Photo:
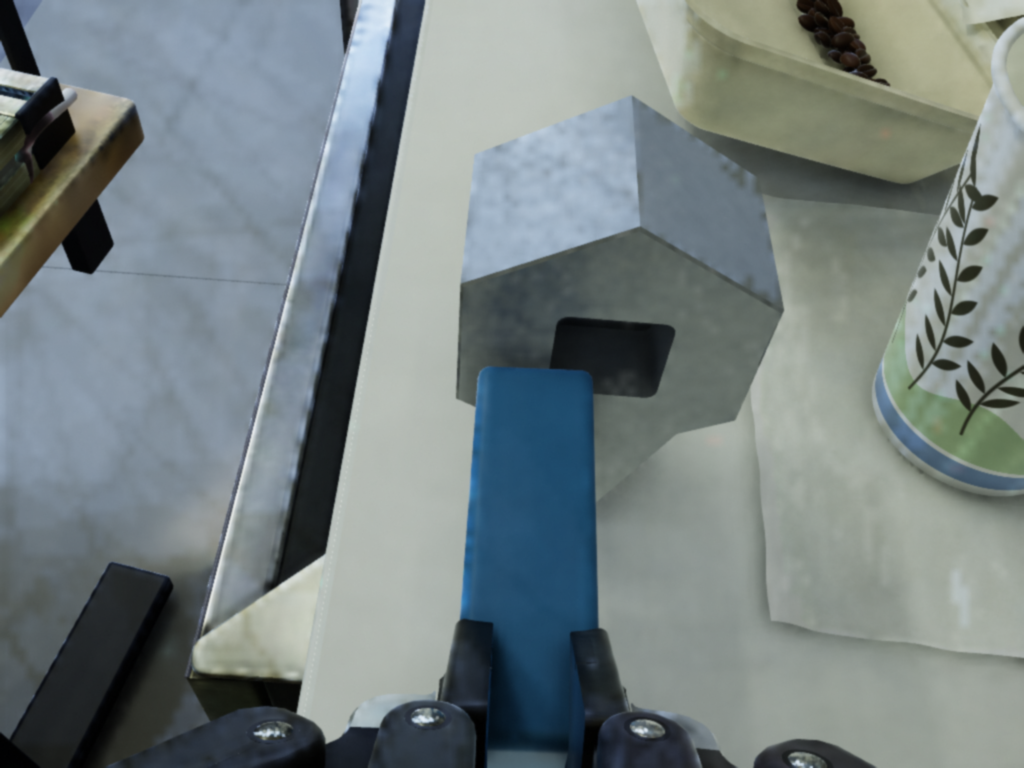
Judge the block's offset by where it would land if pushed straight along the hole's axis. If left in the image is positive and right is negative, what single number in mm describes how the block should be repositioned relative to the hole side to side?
-16.3 mm

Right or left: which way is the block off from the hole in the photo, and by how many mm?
Left, 16.3 mm

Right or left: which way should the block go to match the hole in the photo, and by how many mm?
Right, 16.3 mm

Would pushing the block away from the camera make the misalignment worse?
Yes

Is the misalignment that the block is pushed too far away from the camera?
Yes

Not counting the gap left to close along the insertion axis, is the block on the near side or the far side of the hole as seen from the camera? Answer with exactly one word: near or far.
far

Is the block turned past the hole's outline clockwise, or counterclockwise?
counterclockwise
